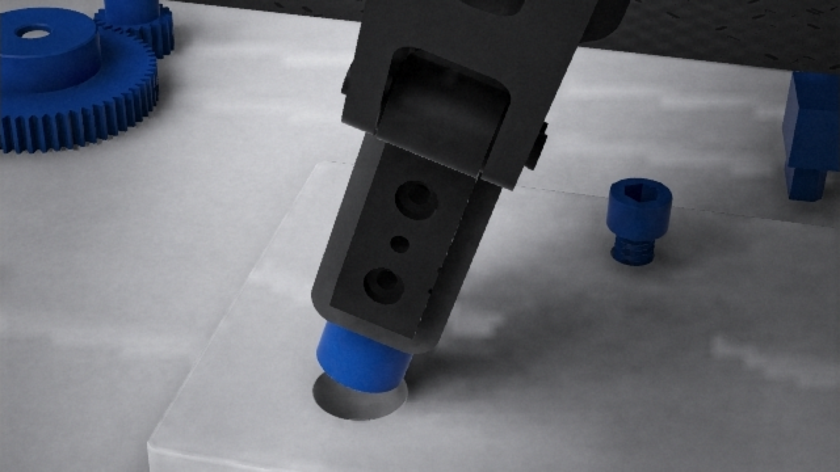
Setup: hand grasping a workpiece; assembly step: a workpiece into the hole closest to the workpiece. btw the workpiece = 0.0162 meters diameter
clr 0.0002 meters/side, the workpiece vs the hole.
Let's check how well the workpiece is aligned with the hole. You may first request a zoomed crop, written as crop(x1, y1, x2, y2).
crop(270, 302, 440, 472)
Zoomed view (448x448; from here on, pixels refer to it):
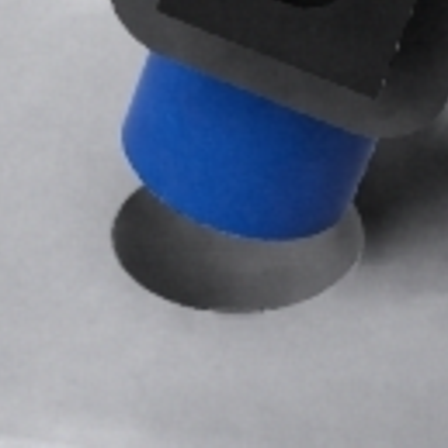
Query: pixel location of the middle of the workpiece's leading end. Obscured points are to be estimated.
x=236, y=165
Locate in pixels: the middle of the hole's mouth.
x=238, y=231
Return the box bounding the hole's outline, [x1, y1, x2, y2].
[114, 157, 361, 310]
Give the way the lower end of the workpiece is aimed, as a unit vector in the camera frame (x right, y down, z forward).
[-0.31, 0.81, 0.50]
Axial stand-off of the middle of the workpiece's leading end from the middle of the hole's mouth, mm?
6.2 mm
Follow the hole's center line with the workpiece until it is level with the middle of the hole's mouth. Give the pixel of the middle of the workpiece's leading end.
x=236, y=237
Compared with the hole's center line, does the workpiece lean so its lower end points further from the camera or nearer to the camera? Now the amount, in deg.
Further, 1°
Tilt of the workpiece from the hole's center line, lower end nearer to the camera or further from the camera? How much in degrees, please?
Further, 1°
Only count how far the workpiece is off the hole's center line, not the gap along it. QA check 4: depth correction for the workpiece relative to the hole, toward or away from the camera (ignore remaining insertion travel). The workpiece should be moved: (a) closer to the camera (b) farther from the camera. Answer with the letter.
b
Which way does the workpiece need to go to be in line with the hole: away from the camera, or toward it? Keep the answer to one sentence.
It needs to go away from the camera.
